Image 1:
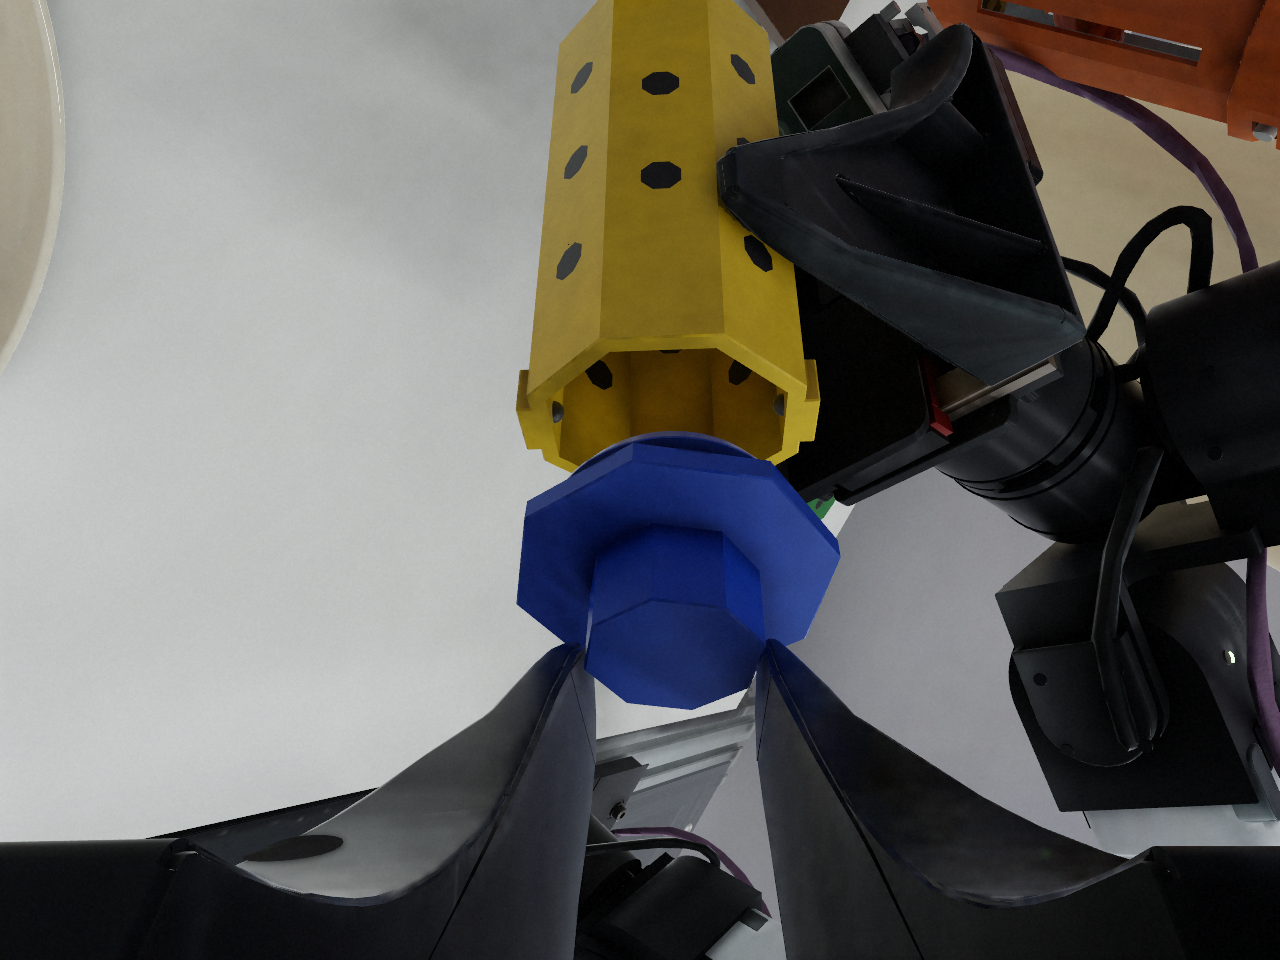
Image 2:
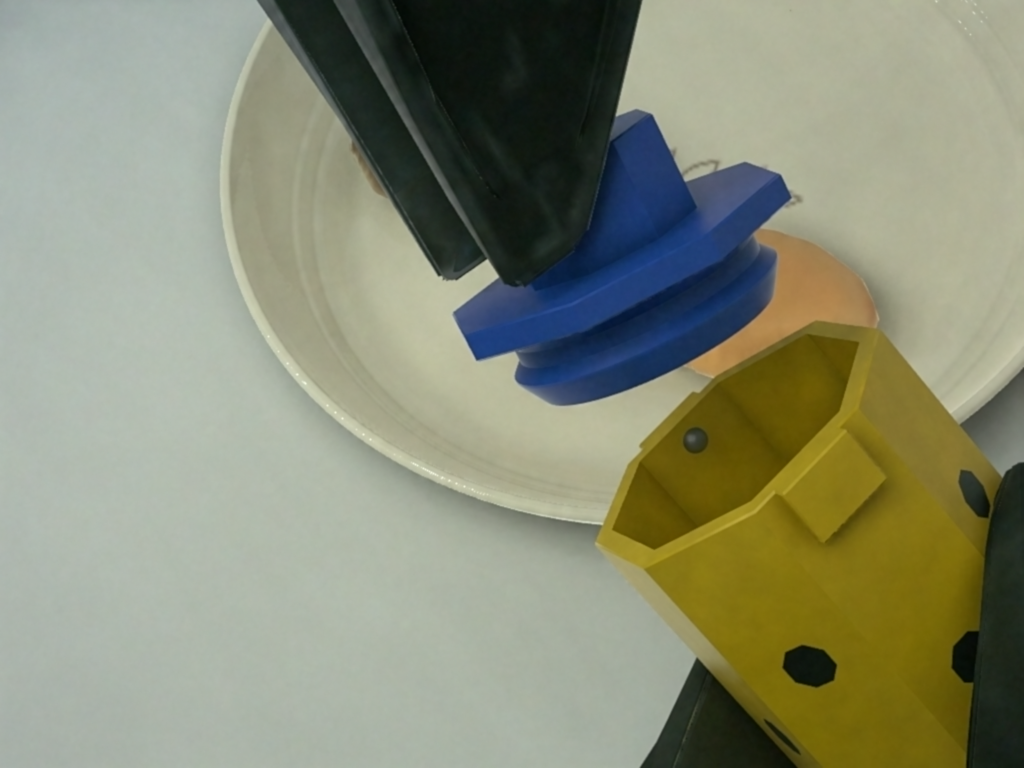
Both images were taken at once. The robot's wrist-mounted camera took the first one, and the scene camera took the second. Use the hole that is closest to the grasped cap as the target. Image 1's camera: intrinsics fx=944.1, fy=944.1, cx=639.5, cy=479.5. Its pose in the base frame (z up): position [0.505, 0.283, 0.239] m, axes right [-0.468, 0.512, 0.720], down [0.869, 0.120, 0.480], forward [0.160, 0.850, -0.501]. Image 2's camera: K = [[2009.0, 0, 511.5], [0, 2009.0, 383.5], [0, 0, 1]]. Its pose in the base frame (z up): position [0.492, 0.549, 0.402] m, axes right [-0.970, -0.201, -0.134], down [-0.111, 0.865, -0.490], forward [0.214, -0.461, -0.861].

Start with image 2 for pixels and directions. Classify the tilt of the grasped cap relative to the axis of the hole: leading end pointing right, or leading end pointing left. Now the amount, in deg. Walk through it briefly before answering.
Leading end at (658, 343)
10 mm back along its center line: (626, 277)
If it were straight, that would be at (611, 289)
The difference has a component of 18.4 px right
At about 7.48 px/mm, that's 18.4 / 7.48 = 2.5 mm
Its tail end leans asin(2.5 / 10) = 14° that way, so its leading end points left
Final answer: Left, 14 degrees
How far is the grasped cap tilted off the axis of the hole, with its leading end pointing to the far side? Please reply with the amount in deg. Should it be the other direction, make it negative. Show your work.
If it were straight, the grasped cap would be seen about 72° from end-on
It's seen about 76° from end-on
Its tail end leans 76 - 72 = 4° to the far side, so its leading end points to the near side
Final answer: -4
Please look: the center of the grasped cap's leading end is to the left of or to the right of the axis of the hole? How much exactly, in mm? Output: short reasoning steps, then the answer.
Leading end at (658, 343), hole at (732, 438)
Gap along the axis ≈ 17.6 mm
Pushed straight in, it lands at (738, 435)
Its miss has a component of 6.1 px right
Scale that way ≈ 7.28 px/mm
Offset = 6.1 / 7.28 = 0.8 mm
Final answer: Right, 0.8 mm
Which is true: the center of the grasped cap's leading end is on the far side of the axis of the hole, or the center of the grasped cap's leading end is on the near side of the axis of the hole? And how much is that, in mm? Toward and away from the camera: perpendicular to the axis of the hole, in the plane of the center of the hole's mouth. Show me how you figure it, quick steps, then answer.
Image 2: leading end at (658, 343), hole at (732, 438)
Image 1: leading end at (673, 512), hole at (667, 426)
Let g be the gap along the axis, d the offset away from image 2's camera, and s the offset to the right in image 2
s ≈ 0.8 mm
In image 2 it looks 16.2 mm out along the axis: 0.93 g + 0.36 d = 16.2
In image 1 it looks 0.8 mm across the axis (right is positive): -0.98 d + 0.19 s = 0.8
Solving: g = 17.7 mm, d = -0.7 mm
Final answer: Near side, 0.7 mm
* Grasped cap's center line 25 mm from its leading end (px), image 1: (673, 636)
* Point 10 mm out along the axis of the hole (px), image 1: (668, 475)
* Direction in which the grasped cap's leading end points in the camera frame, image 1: [0.03, -0.67, 0.74]
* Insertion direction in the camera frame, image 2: [0.64, 0.72, 0.27]
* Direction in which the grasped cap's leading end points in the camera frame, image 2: [0.45, 0.87, 0.22]
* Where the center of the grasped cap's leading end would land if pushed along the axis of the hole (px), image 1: (672, 424)
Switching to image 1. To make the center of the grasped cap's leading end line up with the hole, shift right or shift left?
Left
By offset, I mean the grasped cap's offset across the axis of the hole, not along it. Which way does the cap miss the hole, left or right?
right
